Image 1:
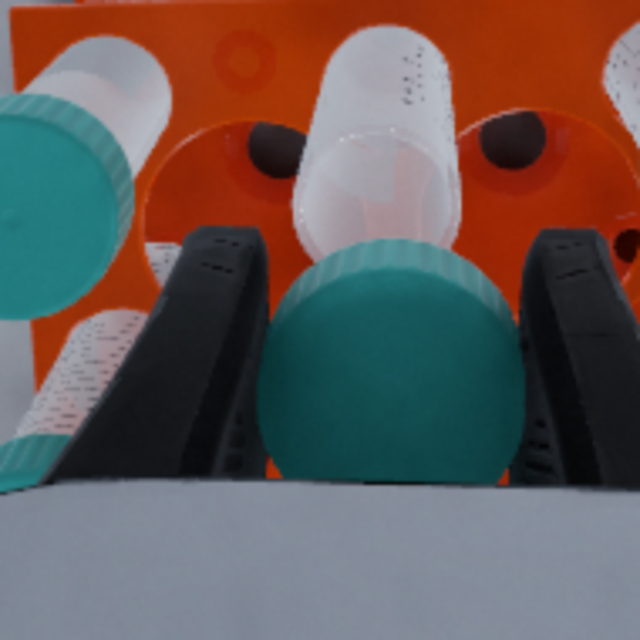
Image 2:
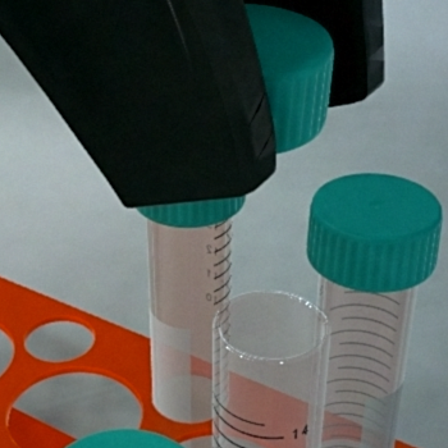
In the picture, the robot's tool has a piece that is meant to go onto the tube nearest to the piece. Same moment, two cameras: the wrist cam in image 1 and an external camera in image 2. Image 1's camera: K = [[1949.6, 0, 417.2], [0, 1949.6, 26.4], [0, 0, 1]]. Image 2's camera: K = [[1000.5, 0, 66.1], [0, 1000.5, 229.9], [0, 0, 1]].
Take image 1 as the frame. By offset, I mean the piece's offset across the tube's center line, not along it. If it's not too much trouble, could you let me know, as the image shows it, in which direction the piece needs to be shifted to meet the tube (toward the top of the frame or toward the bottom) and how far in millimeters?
Toward the top of the frame, 4.9 mm
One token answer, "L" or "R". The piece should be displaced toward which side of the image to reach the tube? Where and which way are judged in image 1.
L
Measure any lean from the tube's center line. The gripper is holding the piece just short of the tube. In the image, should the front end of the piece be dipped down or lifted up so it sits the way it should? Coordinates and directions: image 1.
up
